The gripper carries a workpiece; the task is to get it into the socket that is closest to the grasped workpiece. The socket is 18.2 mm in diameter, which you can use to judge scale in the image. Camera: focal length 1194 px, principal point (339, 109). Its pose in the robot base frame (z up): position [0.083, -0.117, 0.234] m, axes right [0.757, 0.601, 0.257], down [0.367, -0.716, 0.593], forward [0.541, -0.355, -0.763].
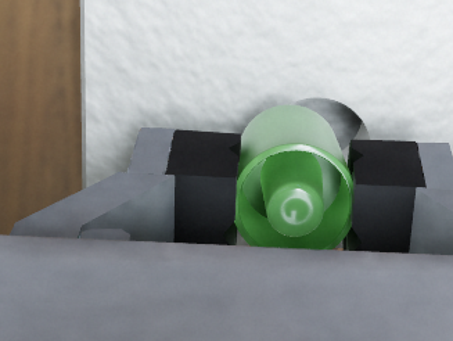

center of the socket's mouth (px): (316, 149)
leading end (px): (288, 152)
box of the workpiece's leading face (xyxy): [238, 103, 338, 199]
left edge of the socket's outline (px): (261, 154)
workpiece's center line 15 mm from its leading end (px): (292, 182)
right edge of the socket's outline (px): (370, 143)
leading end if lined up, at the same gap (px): (319, 175)
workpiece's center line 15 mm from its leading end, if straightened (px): (291, 192)
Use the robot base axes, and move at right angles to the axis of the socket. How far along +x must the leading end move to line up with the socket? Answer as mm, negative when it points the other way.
6.0
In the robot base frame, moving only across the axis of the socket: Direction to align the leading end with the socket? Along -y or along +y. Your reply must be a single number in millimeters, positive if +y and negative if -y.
-0.5
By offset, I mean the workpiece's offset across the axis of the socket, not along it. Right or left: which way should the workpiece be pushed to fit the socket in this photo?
It should be pushed to the right.
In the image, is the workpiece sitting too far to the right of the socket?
No
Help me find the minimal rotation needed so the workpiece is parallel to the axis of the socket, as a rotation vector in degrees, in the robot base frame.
[5, 3, 1]
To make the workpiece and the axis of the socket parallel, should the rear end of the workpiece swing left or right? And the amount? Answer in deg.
1.0° left
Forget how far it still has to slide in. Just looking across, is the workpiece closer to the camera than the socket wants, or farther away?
closer
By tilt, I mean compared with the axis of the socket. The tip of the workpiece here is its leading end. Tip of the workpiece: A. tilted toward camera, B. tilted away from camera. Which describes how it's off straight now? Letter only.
B
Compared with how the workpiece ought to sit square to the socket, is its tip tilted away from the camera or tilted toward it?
Away from the camera
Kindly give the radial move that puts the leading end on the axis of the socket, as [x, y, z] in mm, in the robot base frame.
[6.0, -0.5, 2.1]
